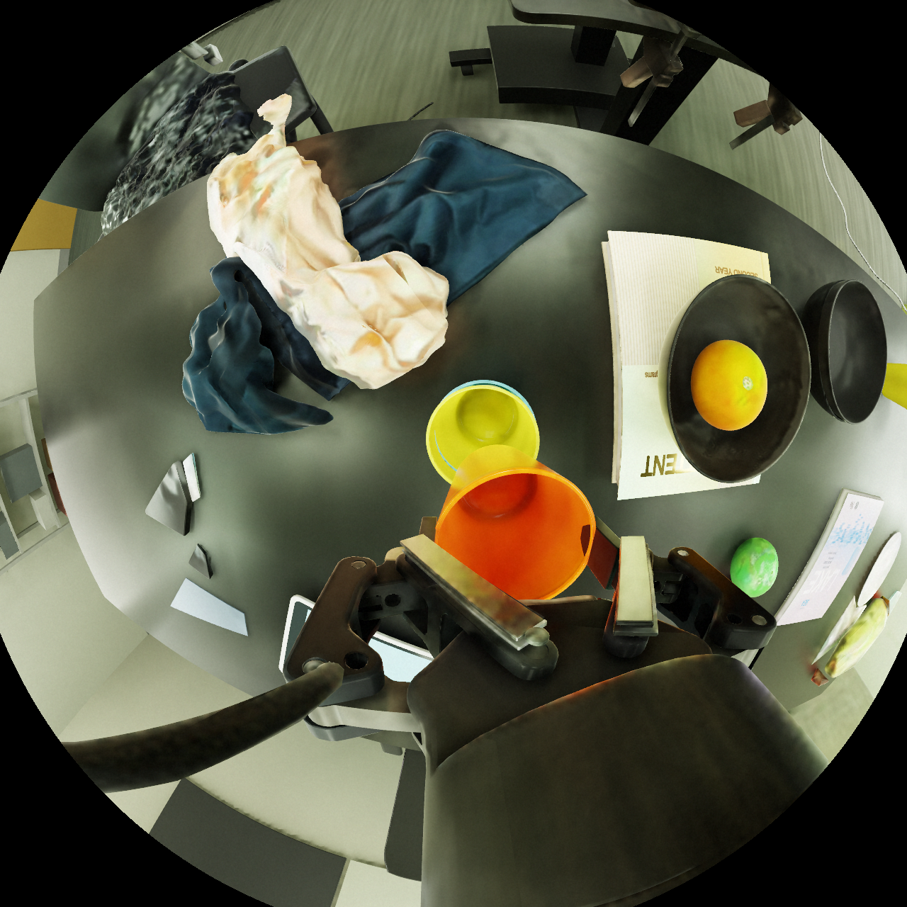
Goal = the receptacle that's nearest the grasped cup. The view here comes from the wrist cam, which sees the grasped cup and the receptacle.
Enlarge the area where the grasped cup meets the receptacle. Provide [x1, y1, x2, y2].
[360, 370, 620, 630]
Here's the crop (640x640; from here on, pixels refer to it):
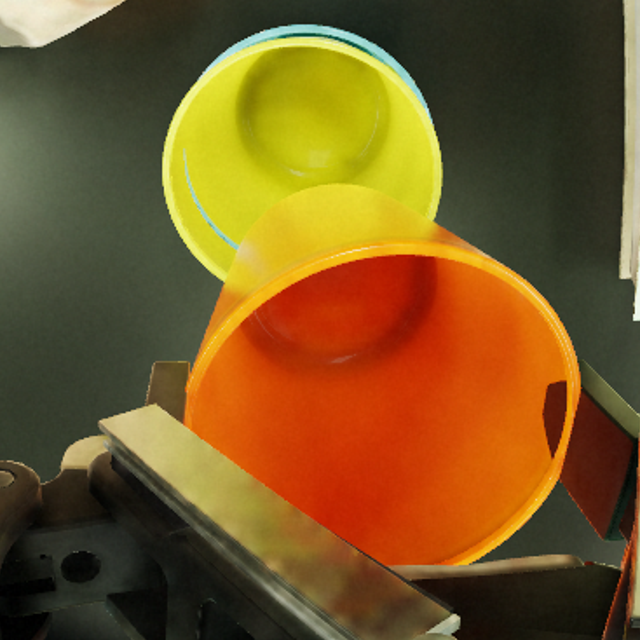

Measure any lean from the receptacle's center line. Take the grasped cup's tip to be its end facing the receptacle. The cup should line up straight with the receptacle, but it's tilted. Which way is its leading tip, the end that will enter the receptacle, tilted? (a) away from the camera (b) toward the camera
a

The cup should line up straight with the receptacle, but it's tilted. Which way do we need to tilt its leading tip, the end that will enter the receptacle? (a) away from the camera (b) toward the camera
b

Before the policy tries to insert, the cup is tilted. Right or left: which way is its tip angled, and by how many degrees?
Left, 7.9 degrees

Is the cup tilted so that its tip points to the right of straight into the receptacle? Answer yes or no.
no

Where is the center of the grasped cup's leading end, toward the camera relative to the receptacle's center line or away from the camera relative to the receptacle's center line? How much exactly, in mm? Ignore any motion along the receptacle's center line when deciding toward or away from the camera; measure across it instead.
Away, 26.0 mm

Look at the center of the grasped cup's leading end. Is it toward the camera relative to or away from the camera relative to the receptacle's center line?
Away

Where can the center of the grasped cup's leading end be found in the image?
(333, 278)

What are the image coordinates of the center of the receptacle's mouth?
(300, 179)

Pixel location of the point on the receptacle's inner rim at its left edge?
(168, 166)

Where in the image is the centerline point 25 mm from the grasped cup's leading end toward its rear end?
(345, 314)

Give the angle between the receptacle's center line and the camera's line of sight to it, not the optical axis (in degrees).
17.8 degrees

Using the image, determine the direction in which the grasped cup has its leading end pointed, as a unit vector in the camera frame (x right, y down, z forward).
[-0.01, -0.28, 0.96]

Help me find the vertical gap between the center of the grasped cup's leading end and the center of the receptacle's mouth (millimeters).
6.2 mm

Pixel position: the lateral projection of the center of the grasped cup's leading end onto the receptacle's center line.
(299, 186)

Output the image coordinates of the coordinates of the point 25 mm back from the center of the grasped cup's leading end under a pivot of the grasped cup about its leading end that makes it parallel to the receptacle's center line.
(330, 320)

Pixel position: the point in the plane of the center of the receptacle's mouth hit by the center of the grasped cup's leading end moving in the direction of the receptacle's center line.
(333, 269)
